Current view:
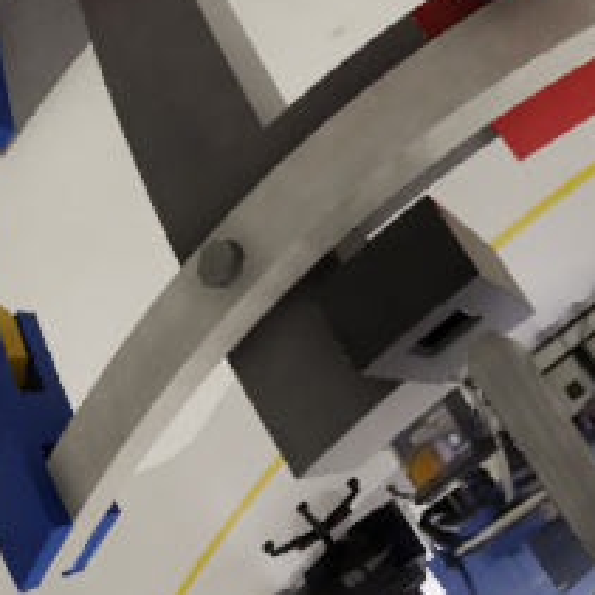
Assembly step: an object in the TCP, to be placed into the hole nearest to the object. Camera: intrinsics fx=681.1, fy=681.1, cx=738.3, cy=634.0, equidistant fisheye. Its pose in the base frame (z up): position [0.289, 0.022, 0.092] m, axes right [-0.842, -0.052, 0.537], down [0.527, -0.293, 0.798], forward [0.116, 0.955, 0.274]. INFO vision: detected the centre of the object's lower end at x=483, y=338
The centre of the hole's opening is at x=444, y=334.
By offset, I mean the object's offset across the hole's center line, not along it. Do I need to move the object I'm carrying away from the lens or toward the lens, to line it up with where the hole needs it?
I need to move it away from the lens.

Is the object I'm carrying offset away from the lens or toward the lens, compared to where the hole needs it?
It's offset toward the lens.

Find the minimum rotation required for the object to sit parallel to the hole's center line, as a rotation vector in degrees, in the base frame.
[0, -1, 0]

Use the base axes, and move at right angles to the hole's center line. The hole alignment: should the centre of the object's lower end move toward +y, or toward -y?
+y

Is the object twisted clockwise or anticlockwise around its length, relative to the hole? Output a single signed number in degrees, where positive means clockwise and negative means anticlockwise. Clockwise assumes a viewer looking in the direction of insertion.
-1

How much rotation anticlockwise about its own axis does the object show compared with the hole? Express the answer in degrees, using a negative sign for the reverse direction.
1

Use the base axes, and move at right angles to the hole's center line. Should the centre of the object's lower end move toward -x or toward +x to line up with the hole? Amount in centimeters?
0.72 cm +x

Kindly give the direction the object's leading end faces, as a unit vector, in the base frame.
[-0.01, 0.00, -1.00]

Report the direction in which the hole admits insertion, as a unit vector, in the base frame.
[0.00, 0.00, -1.00]

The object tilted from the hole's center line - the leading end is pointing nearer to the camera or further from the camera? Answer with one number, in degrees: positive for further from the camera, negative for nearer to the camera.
0
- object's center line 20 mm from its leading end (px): x=542, y=428
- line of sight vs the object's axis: 74°
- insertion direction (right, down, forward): [-0.54, -0.80, -0.27]
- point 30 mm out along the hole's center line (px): x=527, y=459
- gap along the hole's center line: 0.79 cm
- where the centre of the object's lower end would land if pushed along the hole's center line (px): x=461, y=304
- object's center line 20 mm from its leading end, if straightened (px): x=543, y=427
